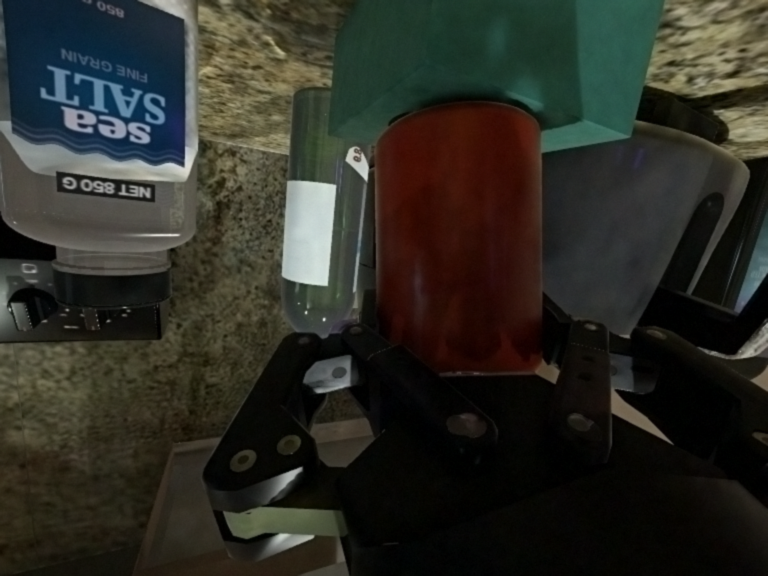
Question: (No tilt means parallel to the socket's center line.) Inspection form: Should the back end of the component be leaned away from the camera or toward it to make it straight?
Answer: The back end should be leaned 9° away from the camera.
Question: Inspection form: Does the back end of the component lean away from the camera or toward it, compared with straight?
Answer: The back end leans 9° toward the camera.
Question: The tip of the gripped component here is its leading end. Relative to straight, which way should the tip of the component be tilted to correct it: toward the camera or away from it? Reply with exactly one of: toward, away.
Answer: toward
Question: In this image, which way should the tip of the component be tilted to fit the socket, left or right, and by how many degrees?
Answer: Right, 9 degrees
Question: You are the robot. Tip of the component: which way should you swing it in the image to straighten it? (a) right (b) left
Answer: a
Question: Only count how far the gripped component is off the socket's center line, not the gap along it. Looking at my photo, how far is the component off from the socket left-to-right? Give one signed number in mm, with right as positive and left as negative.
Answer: -1.7 mm
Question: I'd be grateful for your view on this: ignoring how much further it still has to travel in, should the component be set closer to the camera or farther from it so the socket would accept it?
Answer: farther
